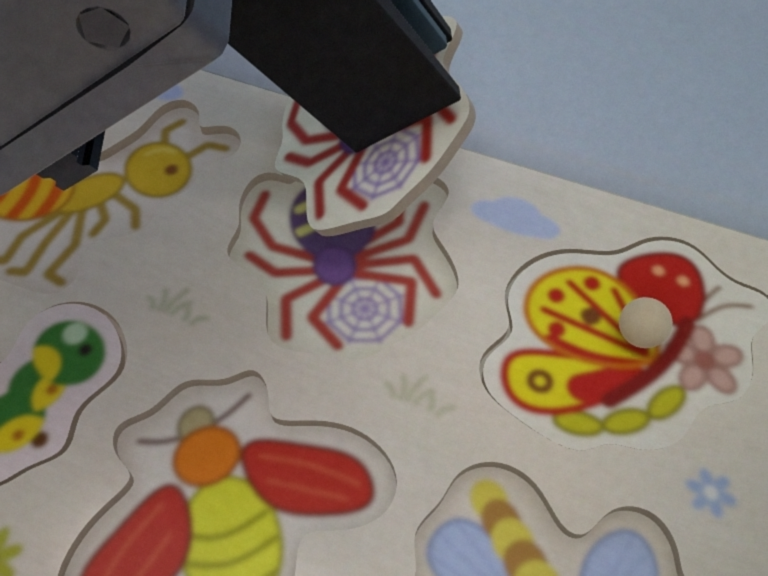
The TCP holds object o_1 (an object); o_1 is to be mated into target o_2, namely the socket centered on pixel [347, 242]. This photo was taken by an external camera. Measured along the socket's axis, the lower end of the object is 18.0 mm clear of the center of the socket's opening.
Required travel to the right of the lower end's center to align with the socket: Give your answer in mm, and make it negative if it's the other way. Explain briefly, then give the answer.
Lower end at (374, 122), socket at (347, 242)
Gap along the axis ≈ 18.0 mm
Pushed straight in, it lands at (374, 167)
Its miss has a component of 29.4 px to the right
Scale that way ≈ 3.64 px/mm
Offset = 29.4 / 3.64 = 8.1 mm
Final answer: -8.1
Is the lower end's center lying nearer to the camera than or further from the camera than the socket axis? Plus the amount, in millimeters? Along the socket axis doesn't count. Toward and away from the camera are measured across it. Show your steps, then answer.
Lower end at (374, 122), socket at (347, 242)
Gap along the axis ≈ 18.0 mm
Pushed straight in, it lands at (374, 167)
Its miss has a component of 74.1 px further from the camera
Scale that way ≈ 2.87 px/mm
Offset = 74.1 / 2.87 = 25.8 mm
Final answer: 25.8 mm further
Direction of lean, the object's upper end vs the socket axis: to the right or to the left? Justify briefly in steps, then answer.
Lower end at (374, 122)
10 mm back along its center line: (352, 99)
If it were straight, that would be at (373, 94)
The difference has a component of 21.1 px to the left
At about 3.93 px/mm, that's 21.1 / 3.93 = 5.4 mm
Its upper end leans asin(5.4 / 10) = 33° that way, so its lower end points to the right
Final answer: left
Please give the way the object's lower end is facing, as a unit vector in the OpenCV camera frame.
[0.53, 0.43, 0.73]
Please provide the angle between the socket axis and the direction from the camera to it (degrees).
35
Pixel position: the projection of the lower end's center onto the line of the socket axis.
(344, 199)
